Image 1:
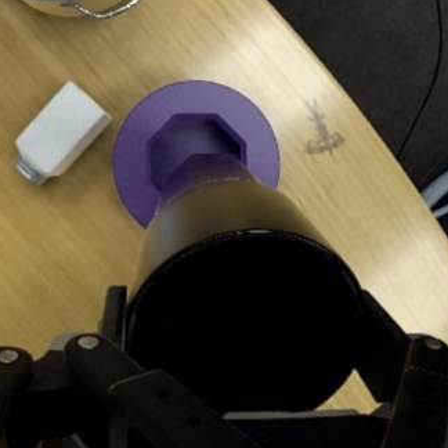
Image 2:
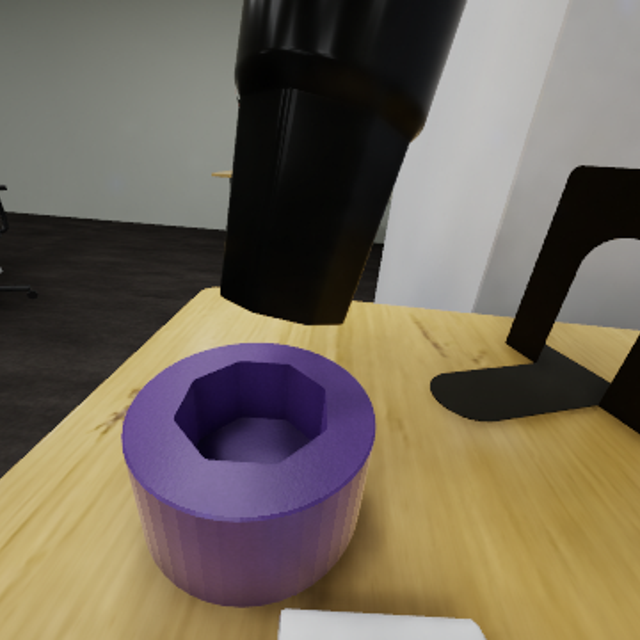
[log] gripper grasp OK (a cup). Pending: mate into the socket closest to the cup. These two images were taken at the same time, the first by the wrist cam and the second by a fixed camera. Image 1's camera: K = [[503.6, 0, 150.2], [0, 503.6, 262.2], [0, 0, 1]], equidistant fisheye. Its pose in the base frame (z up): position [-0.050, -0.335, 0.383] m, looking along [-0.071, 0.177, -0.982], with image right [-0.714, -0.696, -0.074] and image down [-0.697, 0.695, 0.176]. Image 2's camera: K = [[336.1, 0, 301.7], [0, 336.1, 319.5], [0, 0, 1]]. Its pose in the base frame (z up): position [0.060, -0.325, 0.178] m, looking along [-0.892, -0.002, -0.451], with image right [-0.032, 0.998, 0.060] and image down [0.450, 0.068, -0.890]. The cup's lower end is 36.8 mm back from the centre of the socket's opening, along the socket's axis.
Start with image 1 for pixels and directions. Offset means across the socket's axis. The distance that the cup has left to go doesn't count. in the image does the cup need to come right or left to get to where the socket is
left
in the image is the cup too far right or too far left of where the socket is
too far right
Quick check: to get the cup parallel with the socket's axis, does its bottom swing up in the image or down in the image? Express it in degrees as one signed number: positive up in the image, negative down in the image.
-17
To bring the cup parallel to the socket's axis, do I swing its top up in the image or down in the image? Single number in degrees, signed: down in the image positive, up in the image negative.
-17
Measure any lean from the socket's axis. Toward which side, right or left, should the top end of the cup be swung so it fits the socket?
left
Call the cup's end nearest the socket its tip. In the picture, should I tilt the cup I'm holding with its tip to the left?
No
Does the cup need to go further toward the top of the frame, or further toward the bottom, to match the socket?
Further toward the top
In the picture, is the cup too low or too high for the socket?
It's too low in the picture.
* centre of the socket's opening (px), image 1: (196, 163)
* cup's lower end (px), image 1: (211, 199)
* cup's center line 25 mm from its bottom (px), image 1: (215, 216)
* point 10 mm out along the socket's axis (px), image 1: (196, 162)
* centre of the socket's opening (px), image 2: (255, 402)
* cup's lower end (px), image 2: (283, 306)
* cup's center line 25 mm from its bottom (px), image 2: (296, 247)
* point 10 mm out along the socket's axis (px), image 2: (255, 383)
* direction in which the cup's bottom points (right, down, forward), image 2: [-0.23, 0.95, 0.22]
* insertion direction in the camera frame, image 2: [-0.06, 0.89, 0.45]
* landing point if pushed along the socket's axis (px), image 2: (280, 377)
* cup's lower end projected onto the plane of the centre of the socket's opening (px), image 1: (208, 196)
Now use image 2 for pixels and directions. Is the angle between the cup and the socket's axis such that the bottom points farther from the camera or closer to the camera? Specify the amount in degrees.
13° closer
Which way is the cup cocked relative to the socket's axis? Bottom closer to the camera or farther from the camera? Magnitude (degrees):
13° closer
